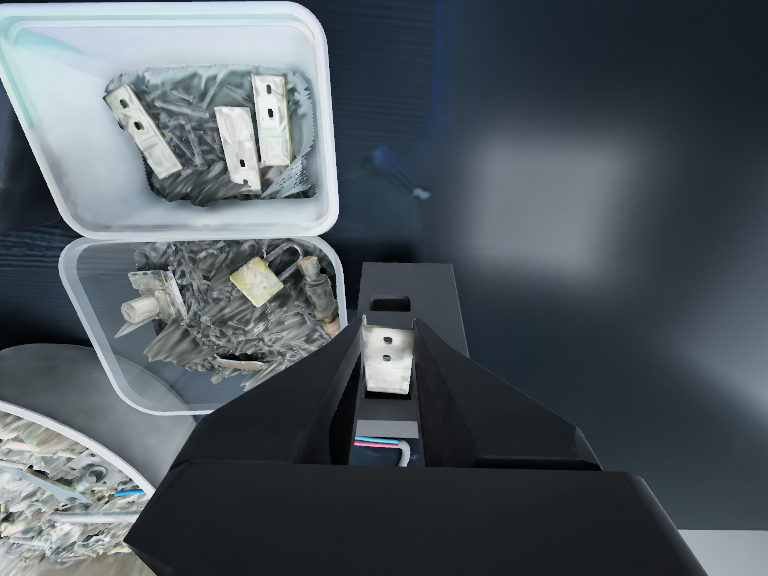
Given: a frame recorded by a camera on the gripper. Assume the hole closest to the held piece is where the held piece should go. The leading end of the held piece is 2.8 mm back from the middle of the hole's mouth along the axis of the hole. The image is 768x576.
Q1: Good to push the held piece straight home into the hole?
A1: Not yet. Turn the held piece 3.7° anticlockwise, as seen from its tail end. Then push it straight in.

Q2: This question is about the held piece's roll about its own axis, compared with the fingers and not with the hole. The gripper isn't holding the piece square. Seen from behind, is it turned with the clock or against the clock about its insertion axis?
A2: It's turned with the clock.

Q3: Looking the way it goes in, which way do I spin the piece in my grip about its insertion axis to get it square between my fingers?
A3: Counterclockwise

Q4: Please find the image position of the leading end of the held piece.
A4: (388, 385)

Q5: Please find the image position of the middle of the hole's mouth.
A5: (387, 386)

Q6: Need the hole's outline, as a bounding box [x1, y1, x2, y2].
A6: [361, 373, 413, 399]

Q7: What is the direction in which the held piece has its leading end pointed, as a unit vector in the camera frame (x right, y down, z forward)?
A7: [0.00, 0.68, 0.73]

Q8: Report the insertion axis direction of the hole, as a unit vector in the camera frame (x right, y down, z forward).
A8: [0.01, 0.70, 0.71]

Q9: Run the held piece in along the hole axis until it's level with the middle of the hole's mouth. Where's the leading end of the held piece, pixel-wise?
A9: (388, 387)

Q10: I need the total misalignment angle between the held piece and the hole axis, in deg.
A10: 1.5°

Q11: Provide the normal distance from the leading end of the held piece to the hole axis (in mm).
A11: 1.0 mm
